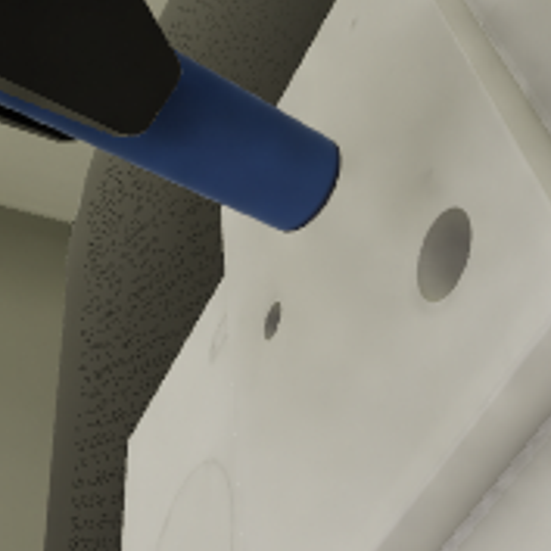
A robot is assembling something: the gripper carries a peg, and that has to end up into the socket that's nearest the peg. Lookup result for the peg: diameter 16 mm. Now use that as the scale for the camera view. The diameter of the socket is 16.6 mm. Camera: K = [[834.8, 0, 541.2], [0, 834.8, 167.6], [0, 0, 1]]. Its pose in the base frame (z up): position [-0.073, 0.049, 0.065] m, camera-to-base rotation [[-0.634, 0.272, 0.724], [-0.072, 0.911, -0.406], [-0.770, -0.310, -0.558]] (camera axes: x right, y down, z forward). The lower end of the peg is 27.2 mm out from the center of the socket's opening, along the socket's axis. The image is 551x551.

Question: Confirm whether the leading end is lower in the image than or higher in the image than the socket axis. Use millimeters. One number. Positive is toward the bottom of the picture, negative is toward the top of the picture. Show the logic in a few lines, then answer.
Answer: Leading end at (308, 185), socket at (442, 253)
Gap along the axis ≈ 27.2 mm
Pushed straight in, it lands at (454, 232)
Its miss has a component of 23.7 px toward the top of the picture
Scale that way ≈ 5.83 px/mm
Offset = 23.7 / 5.83 = 4.1 mm
Answer: -4.1
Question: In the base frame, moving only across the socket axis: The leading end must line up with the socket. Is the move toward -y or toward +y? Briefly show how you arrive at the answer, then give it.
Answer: Move toward the bottom of the picture ≈ 4.1 mm, along [0.36, 0.93, 0.00]
Move away from the viewer ≈ 1.5 mm, along [0.93, -0.36, 0.00]
y: 4.1 × 0.93 + 1.5 × -0.36 = 3.3 mm
Answer: +y
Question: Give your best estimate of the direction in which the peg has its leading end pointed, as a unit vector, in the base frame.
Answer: [0.22, 0.07, -0.97]
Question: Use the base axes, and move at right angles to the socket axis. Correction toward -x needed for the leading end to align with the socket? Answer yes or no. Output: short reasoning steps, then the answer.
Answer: Move toward the bottom of the picture ≈ 4.1 mm, along [0.36, 0.93, 0.00]
Move away from the viewer ≈ 1.5 mm, along [0.93, -0.36, 0.00]
x: 4.1 × 0.36 + 1.5 × 0.93 = 2.9 mm
Answer: No
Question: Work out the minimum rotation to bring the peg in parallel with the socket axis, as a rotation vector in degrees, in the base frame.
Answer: [-4, 12, 0]
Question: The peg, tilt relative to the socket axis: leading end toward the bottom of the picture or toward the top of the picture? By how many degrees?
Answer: 8° down
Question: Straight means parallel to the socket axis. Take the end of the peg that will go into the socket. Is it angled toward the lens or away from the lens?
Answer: Away from the lens
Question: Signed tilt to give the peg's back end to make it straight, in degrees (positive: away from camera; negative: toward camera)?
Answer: +10°
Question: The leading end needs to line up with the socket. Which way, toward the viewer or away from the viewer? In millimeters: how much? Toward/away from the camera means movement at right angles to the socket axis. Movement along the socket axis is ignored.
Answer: 1.5 mm away
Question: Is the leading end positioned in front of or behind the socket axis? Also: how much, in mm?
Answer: 1.5 mm in front
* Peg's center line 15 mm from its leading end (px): (224, 142)
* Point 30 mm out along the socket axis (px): (278, 204)
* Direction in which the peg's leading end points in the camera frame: [0.61, 0.42, 0.67]
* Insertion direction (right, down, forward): [0.77, 0.31, 0.56]
